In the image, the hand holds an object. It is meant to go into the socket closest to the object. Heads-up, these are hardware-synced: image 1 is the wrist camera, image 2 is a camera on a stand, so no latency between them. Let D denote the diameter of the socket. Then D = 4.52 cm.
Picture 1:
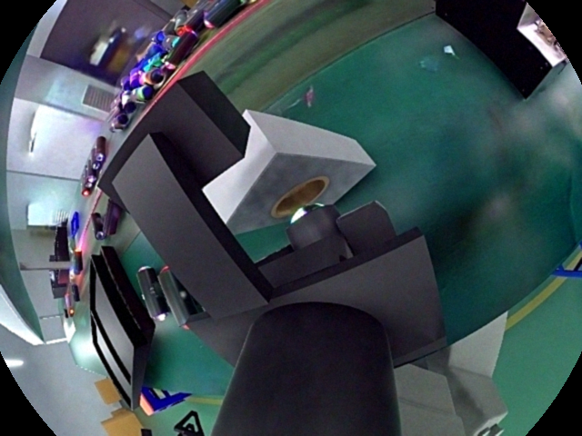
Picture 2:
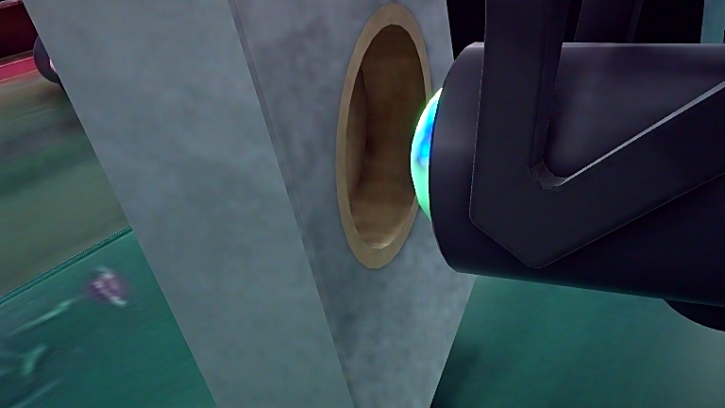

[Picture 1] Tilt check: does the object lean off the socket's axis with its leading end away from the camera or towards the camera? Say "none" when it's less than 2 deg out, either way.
none

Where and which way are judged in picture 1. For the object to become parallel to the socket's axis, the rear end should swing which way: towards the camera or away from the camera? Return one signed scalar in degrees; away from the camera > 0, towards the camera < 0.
1

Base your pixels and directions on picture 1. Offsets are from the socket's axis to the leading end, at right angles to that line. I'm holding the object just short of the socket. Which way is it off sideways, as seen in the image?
Left.

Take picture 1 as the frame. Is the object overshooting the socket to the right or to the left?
left

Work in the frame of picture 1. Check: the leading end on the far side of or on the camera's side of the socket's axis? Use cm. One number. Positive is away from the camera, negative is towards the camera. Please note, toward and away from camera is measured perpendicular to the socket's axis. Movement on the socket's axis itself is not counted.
0.27

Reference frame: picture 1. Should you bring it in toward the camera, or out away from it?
In toward the camera

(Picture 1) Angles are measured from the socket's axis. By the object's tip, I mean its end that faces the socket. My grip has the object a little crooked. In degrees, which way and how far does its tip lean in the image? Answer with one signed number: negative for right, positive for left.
-4°
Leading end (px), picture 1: [304, 208]
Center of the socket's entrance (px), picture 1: [301, 198]
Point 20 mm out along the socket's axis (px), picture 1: [314, 219]
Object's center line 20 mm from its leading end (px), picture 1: [316, 230]
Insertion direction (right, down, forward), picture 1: [-0.51, -0.82, 0.27]
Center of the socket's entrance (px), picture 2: [390, 138]
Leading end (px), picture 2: [419, 155]
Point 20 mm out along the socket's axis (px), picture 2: [486, 145]
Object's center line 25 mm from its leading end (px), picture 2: [545, 163]
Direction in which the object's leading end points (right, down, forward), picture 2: [-0.89, -0.09, 0.44]
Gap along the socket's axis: 0.72 cm
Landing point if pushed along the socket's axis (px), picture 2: [385, 152]
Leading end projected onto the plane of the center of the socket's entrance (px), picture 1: [299, 200]

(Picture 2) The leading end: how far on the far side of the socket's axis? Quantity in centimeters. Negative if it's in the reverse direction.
-0.19

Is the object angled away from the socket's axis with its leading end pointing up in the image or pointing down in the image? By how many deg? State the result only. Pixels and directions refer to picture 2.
Down, 1 deg
